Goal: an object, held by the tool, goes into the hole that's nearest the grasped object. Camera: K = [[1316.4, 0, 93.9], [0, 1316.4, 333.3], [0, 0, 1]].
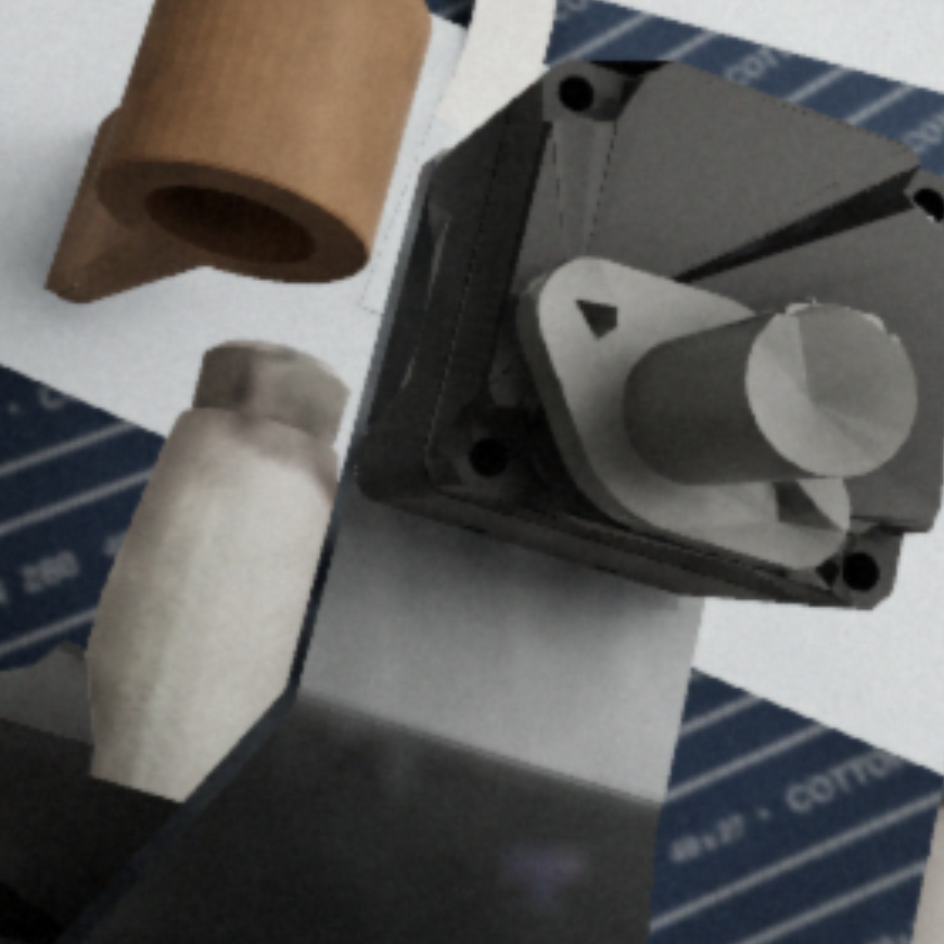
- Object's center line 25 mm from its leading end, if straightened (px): (233, 521)
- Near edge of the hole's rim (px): (235, 193)
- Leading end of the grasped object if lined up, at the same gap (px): (193, 340)
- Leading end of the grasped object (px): (279, 362)
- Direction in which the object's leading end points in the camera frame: [0.29, -0.92, 0.27]
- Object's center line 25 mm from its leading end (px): (235, 521)
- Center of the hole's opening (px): (228, 226)
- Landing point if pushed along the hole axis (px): (312, 246)
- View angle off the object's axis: 73°
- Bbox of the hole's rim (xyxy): [143, 186, 315, 263]
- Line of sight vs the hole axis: 70°

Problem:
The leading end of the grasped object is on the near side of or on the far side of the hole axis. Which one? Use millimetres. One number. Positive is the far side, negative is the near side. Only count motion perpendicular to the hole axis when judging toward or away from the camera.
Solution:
-1.9
